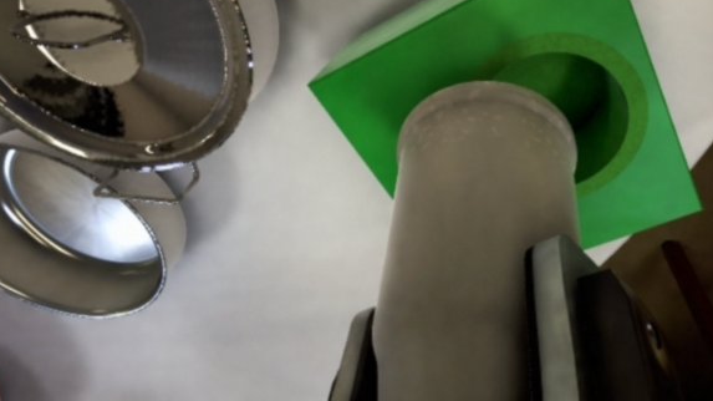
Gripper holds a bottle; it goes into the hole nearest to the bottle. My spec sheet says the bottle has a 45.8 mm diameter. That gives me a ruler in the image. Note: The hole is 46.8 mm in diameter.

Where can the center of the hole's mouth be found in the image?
[549, 126]
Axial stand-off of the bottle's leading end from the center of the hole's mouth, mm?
19 mm
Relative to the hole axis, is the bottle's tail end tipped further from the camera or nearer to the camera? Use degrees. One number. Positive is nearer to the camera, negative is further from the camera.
-12.2
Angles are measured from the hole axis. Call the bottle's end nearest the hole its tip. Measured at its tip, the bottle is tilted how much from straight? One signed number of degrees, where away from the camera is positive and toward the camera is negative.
-12.2°
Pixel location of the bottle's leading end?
[486, 151]
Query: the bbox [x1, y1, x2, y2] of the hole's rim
[472, 52, 629, 189]
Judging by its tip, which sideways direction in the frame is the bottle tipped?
Right
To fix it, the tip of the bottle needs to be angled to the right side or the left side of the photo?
It needs to be angled to the left side.
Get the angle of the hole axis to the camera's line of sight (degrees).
29.0
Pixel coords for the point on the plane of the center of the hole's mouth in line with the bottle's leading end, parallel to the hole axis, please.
[486, 118]
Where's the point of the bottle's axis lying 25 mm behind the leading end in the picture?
[483, 229]
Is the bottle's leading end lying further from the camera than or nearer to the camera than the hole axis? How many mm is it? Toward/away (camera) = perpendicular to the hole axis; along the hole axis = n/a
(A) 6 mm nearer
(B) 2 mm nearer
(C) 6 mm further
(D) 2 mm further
A
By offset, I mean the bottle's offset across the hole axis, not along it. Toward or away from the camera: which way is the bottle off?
Toward the camera
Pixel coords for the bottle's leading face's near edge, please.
[470, 79]
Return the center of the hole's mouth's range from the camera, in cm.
13.3 cm
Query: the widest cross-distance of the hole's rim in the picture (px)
158
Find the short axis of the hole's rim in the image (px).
136
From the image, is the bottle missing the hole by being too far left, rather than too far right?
Yes
